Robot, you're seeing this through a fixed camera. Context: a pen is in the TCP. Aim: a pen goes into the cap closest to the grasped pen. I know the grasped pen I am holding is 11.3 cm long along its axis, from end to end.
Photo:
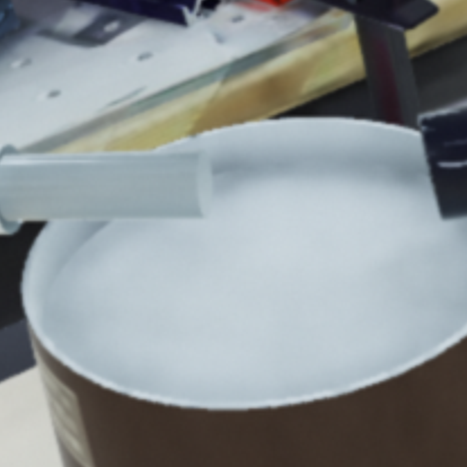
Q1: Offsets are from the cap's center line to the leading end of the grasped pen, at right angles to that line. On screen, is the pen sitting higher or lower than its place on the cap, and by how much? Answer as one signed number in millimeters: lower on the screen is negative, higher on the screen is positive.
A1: +2.2 mm

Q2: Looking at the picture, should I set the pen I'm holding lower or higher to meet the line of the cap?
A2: lower

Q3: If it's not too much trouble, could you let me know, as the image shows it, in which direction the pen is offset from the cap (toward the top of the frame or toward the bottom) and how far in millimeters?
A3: Toward the top of the frame, 2.2 mm

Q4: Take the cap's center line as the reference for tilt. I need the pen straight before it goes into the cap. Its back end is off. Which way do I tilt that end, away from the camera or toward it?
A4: Toward the camera.

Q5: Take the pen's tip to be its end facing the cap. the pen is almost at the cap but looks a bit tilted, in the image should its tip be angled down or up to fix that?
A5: its tip should be angled up.

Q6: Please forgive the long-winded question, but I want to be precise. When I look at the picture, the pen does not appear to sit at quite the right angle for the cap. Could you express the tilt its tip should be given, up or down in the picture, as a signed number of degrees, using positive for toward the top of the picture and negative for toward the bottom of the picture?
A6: +8.0°
